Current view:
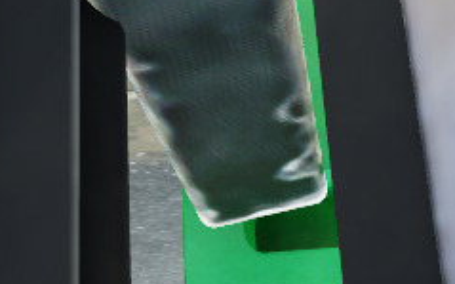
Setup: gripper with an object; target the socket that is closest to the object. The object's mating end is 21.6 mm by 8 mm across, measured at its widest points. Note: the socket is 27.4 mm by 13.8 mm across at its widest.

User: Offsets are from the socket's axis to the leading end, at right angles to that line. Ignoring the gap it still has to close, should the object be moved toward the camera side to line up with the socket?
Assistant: Yes
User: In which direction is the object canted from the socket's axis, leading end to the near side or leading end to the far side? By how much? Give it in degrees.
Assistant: near side, 1°
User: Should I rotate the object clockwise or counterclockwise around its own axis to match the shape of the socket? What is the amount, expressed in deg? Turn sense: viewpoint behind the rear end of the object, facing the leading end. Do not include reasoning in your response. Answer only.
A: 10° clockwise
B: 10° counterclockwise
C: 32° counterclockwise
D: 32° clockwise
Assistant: A
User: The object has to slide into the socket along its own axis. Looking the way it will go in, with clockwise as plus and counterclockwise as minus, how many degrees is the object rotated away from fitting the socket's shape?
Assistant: -10°
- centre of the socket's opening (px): (323, 208)
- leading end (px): (263, 197)
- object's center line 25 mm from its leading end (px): (242, 139)
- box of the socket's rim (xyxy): [242, 166, 407, 252]
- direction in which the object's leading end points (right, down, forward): [0.10, 0.32, 0.94]
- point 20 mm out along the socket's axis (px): (314, 167)
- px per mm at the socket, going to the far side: 5.7
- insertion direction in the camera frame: [0.10, 0.30, 0.95]
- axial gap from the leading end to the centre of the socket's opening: 2.4 mm
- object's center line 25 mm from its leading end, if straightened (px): (243, 142)
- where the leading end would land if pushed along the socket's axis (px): (265, 202)
